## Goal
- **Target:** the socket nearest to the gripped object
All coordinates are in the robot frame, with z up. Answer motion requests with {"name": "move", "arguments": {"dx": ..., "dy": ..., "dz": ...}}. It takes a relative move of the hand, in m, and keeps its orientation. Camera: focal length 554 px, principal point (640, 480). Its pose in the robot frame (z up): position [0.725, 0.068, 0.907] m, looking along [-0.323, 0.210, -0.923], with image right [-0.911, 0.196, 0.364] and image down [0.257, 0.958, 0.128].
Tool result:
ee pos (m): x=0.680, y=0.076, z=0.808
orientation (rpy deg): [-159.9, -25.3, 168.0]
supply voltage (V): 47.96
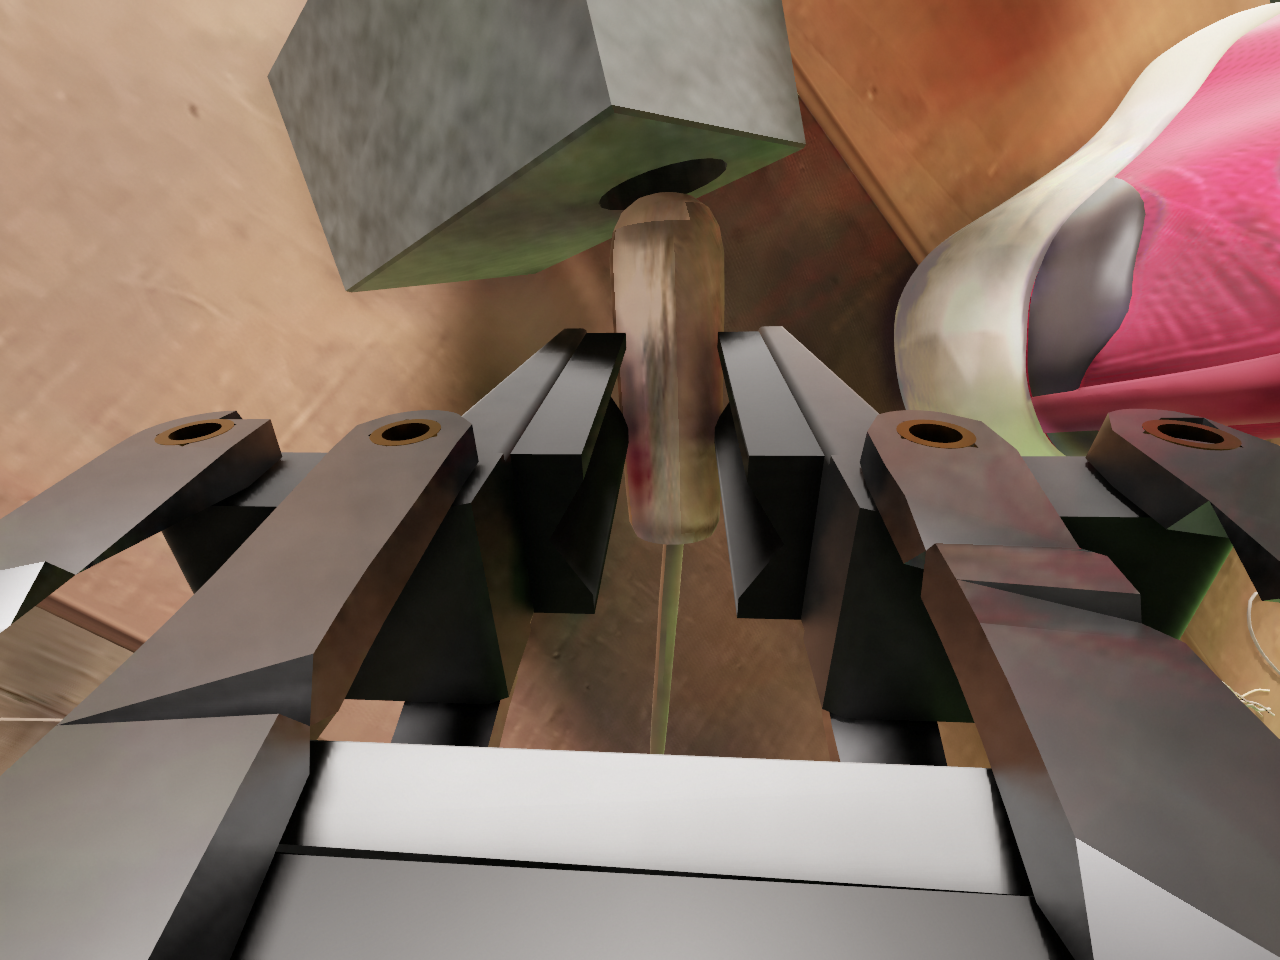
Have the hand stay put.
{"name": "move", "arguments": {"dx": 0.000, "dy": 0.000, "dz": 0.000}}
